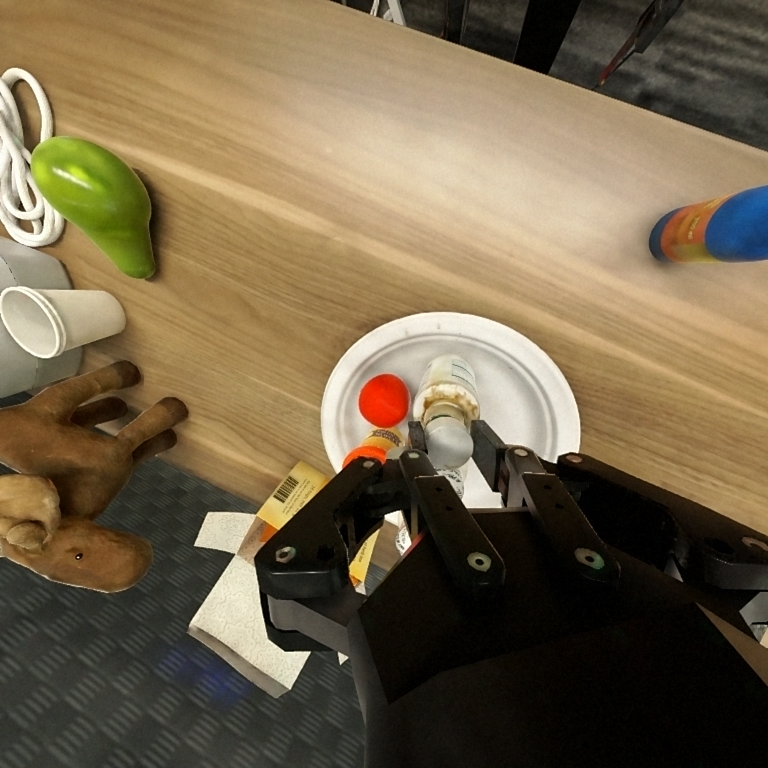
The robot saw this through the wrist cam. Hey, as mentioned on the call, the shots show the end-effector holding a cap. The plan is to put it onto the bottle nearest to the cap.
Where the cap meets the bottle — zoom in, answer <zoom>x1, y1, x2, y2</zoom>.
<zoom>390, 380, 490, 480</zoom>
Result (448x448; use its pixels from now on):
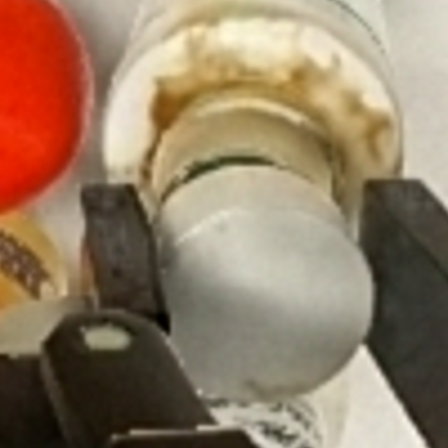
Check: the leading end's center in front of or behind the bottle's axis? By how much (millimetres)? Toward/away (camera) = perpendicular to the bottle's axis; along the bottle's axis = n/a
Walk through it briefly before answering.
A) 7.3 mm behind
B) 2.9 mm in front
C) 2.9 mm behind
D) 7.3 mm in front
Leading end at [244, 265], bottle at [242, 222]
Gap along the axis ≈ 5.4 mm
Pushed straight on, it lands at [246, 243]
Its miss has a component of 19.8 px away from the viewer
Scale that way ≈ 6.85 px/mm
Offset = 19.8 / 6.85 = 2.9 mm
Final answer: C
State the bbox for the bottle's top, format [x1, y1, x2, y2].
[159, 148, 328, 295]
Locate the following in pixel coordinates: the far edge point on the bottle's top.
[235, 295]
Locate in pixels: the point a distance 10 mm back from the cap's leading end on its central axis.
[261, 302]
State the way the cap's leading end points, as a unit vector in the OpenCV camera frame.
[-0.02, -0.27, 0.96]
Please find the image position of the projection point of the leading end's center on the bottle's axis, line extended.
[240, 244]
